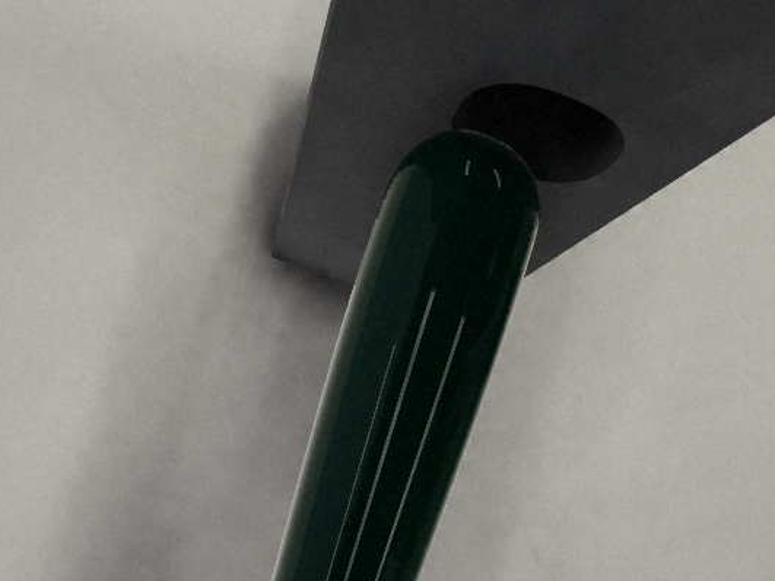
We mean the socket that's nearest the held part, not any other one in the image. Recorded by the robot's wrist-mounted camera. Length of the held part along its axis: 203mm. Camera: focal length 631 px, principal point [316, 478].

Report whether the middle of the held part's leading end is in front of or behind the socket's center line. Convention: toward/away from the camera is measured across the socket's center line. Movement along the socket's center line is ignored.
in front
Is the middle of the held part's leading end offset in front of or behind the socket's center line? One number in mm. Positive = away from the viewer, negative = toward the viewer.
-2.0
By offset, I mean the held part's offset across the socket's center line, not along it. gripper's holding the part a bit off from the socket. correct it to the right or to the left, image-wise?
to the right
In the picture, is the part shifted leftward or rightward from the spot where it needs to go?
It's shifted leftward.
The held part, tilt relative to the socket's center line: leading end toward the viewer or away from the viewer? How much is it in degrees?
3° toward
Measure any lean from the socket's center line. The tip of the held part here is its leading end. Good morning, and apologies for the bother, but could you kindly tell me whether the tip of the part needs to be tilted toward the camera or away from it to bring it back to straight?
Away
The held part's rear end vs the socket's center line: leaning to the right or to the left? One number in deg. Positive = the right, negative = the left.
-3
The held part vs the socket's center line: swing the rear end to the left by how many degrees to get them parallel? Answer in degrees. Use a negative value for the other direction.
-3
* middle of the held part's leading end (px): [482, 142]
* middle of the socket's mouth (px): [535, 137]
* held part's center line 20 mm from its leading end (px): [420, 337]
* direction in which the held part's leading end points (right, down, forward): [0.30, -0.95, -0.02]
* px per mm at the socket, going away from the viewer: 6.4
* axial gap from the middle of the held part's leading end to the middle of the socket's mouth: 2.7 mm
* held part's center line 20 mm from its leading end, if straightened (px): [429, 336]
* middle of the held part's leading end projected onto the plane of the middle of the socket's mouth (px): [489, 116]
